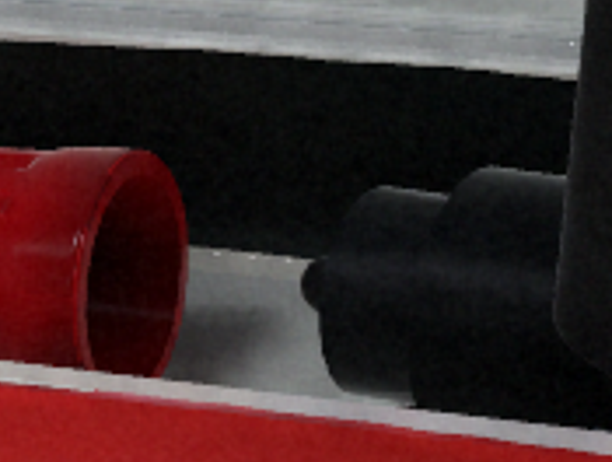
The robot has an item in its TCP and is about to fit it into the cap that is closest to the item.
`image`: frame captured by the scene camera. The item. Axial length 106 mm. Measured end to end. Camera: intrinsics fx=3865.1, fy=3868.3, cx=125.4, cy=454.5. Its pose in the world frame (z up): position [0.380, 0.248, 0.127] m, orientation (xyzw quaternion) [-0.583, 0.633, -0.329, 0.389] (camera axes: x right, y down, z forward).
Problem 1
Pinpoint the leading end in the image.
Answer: [303, 280]

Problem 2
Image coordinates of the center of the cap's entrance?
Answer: [134, 284]

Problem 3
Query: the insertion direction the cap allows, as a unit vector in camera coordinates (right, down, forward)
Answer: [-0.90, -0.12, 0.41]

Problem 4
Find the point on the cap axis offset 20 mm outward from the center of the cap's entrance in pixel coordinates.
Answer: [411, 314]

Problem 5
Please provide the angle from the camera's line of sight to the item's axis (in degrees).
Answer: 62 degrees

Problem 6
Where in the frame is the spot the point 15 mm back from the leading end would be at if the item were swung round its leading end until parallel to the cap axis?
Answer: [519, 303]

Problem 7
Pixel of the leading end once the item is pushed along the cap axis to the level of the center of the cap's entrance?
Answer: [125, 262]

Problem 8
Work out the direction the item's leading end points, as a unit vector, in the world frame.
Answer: [0.54, 0.84, -0.01]

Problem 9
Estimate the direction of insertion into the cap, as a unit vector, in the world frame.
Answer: [0.43, 0.90, 0.00]

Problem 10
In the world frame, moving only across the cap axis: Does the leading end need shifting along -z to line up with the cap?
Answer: Yes

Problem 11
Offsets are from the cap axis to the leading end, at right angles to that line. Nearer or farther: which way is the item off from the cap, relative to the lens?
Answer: Nearer

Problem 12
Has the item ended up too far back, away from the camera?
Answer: No

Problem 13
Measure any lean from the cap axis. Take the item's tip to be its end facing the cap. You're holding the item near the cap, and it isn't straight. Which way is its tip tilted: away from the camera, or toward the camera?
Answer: away

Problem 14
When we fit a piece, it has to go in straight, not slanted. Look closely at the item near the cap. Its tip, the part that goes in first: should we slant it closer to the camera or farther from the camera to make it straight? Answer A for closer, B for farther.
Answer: A
